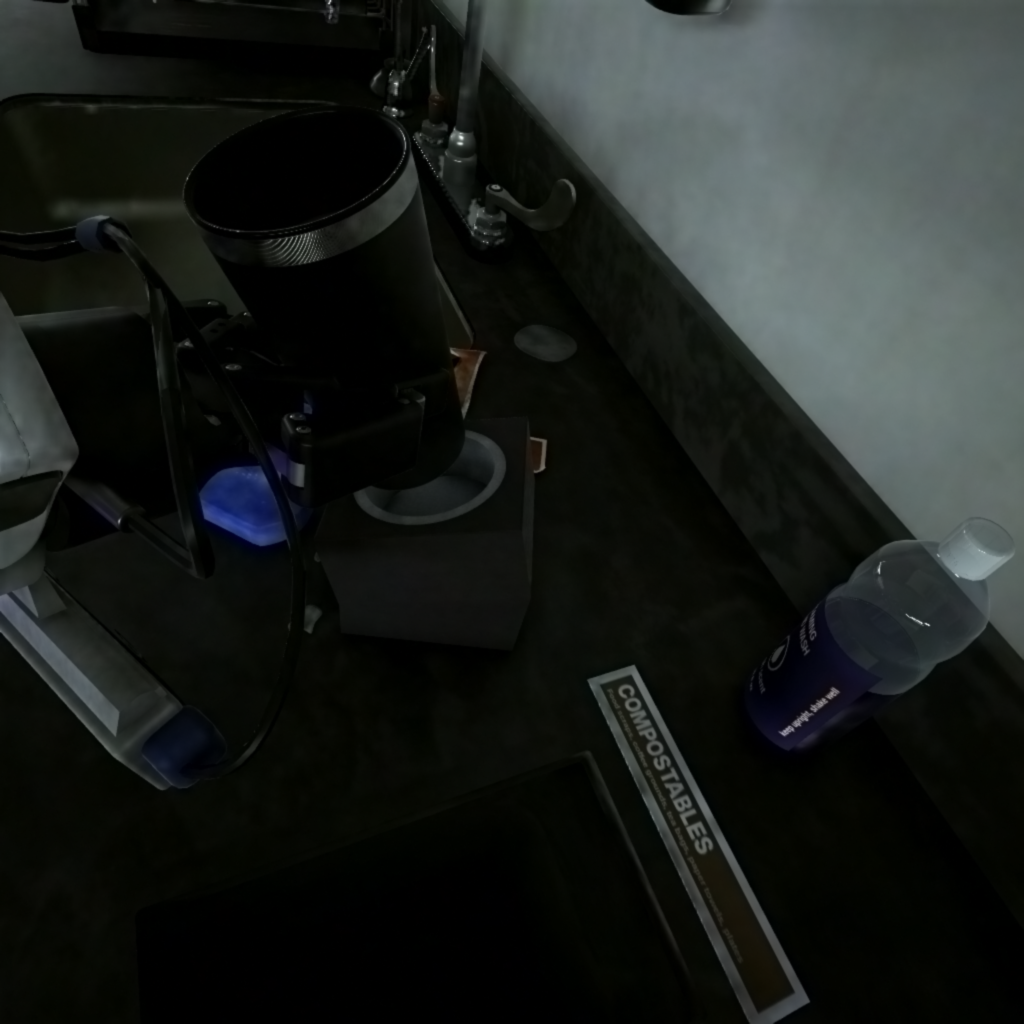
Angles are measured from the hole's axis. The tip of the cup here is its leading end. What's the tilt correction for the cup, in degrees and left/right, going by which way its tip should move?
5° left
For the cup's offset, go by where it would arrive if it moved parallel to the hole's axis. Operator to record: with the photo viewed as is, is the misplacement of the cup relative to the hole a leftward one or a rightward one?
Leftward
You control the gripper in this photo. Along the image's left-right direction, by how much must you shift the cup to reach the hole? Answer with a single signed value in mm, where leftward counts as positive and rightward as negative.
-8 mm
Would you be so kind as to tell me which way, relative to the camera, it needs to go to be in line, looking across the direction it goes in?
Toward the camera
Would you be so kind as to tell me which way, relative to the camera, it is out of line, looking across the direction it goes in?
Away from the camera
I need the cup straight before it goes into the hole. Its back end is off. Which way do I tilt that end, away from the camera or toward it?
Away from the camera.
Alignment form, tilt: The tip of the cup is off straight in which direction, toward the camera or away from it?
The tip is off straight by 14° away from the camera.
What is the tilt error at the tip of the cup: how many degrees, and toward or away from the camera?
14° away from the camera
